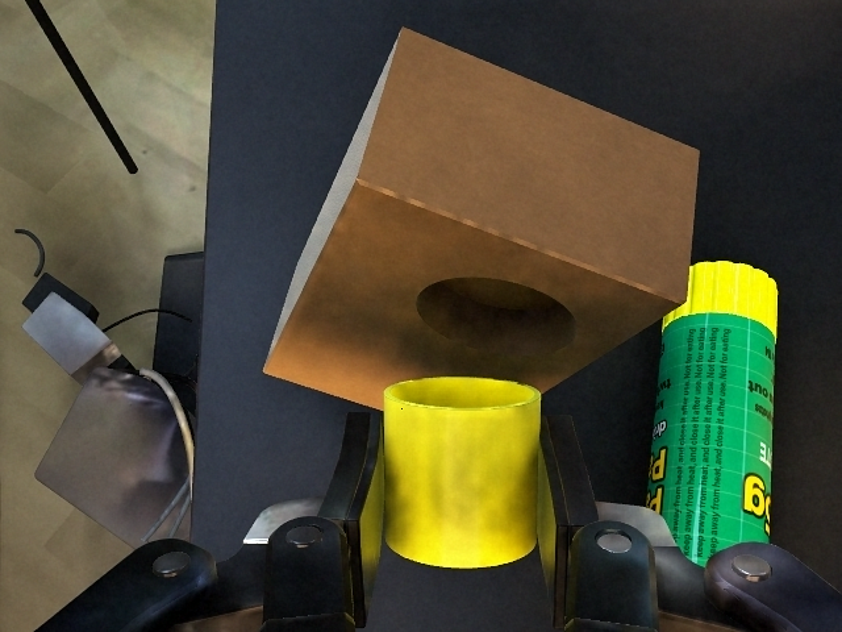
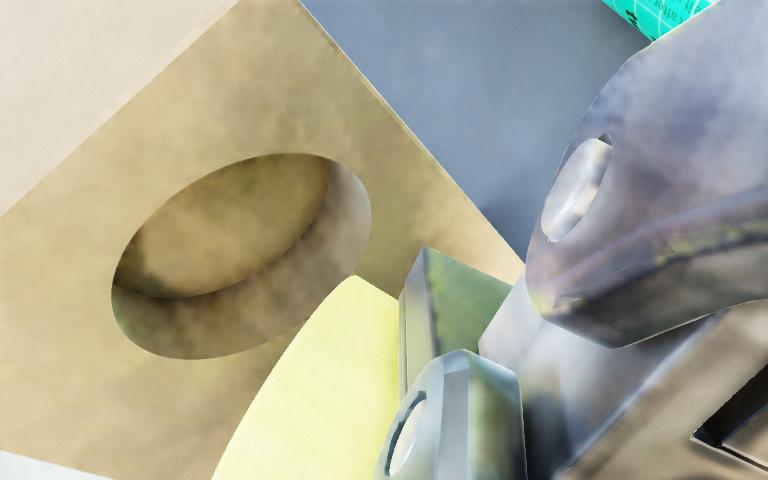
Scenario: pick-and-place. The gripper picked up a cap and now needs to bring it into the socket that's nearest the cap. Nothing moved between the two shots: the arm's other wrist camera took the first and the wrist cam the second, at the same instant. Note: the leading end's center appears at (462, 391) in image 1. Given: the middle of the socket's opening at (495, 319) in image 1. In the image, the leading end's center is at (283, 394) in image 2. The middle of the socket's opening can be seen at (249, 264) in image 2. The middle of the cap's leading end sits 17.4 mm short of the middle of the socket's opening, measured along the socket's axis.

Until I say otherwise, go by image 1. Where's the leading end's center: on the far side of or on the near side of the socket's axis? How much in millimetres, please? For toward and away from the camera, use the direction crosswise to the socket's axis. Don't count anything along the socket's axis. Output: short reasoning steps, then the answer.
Image 1: leading end at (462, 391), socket at (495, 319)
Image 2: leading end at (283, 394), socket at (249, 264)
Let g be the gap along the axis, d the offset away from image 1's camera, and s the offset to the right in image 1
s ≈ -3.7 mm
In image 1 it looks 14.8 mm out along the axis: 0.89 g + 0.45 d + 0.01 s = 14.8
In image 2 it looks -3.9 mm across the axis (right is positive): 0.57 d + 0.82 s = -3.9
Solving: g = 17.4 mm, d = -1.5 mm
So: 1.5 mm to the near side
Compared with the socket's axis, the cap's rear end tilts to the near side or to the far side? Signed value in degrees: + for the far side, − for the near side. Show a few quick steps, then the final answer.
If it were straight, the cap would be seen about 69° from end-on
It's seen about 102° from end-on
Its rear end leans 102 - 69 = 33° to the far side, so its leading end points to the near side
So: 33
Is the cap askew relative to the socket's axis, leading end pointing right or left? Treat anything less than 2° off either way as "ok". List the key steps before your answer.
Leading end at (462, 391)
20 mm back along its center line: (461, 492)
If it were straight, that would be at (441, 492)
The difference has a component of 19.3 px right
At about 5.32 px/mm, that's 19.3 / 5.32 = 3.6 mm
Its rear end leans asin(3.6 / 20) = 10° that way, so its leading end points left
So: Left
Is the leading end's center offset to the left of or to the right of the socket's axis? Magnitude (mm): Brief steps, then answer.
Leading end at (462, 391), socket at (495, 319)
Gap along the axis ≈ 17.4 mm
Pushed straight in, it lands at (478, 312)
Its miss has a component of 18.2 px left
Scale that way ≈ 4.97 px/mm
Offset = 18.2 / 4.97 = 3.7 mm
So: 3.7 mm left
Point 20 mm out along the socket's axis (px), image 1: (477, 410)
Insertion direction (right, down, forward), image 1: [0.21, -0.88, 0.43]
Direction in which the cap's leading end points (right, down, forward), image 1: [0.00, -0.99, -0.12]
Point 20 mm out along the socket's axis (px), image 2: (323, 390)
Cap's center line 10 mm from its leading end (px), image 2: (362, 444)
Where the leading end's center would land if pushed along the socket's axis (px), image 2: (223, 284)
